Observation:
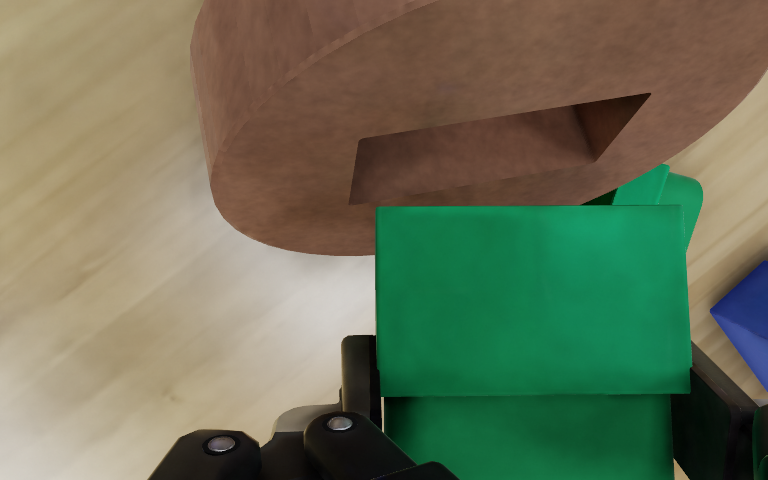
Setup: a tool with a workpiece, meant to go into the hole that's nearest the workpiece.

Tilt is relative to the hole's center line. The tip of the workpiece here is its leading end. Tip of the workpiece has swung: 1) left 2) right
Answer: 2
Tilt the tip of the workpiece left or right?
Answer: Left
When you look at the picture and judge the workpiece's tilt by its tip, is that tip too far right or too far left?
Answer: The tip is too far right.
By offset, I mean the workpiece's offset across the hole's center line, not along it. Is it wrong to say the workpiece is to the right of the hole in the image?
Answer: No
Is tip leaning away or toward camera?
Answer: toward
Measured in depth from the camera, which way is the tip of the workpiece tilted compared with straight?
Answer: Toward the camera
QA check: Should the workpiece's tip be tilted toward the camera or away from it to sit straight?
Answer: The tip should be tilted 9° away from the camera.
